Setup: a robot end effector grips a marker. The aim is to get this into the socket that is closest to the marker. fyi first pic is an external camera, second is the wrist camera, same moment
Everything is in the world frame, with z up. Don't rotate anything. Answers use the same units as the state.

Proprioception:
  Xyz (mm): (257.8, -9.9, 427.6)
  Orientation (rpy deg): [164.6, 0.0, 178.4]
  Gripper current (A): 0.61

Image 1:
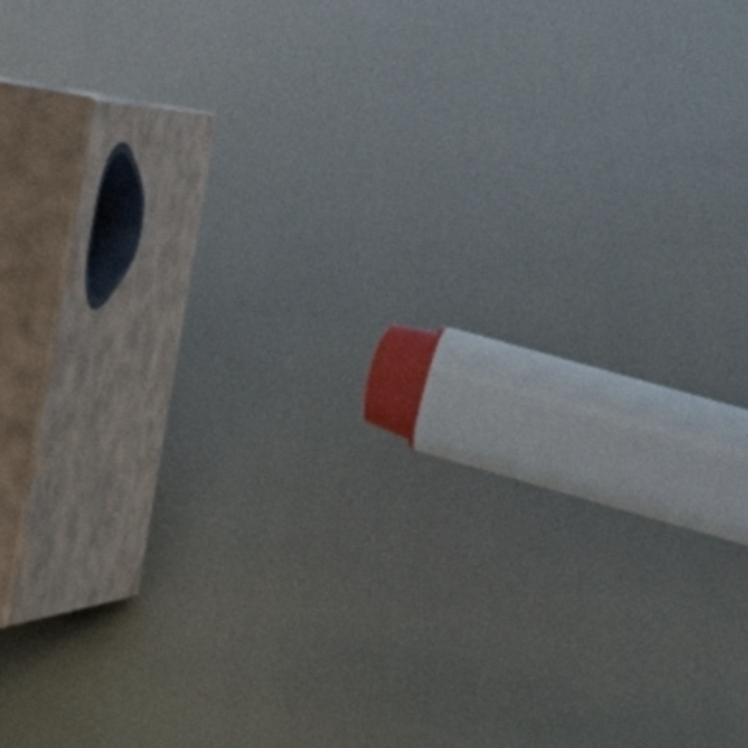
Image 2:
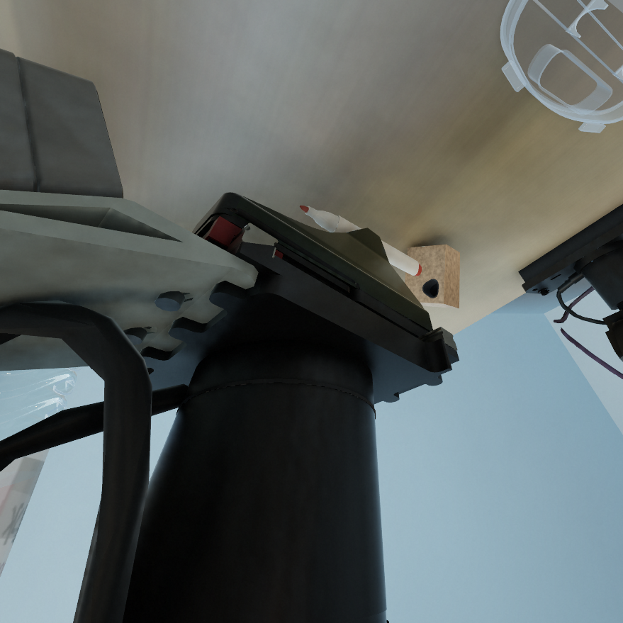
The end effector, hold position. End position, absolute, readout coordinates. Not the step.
(257.8, -9.9, 427.6)
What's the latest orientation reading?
[164.6, 0.0, 178.4]
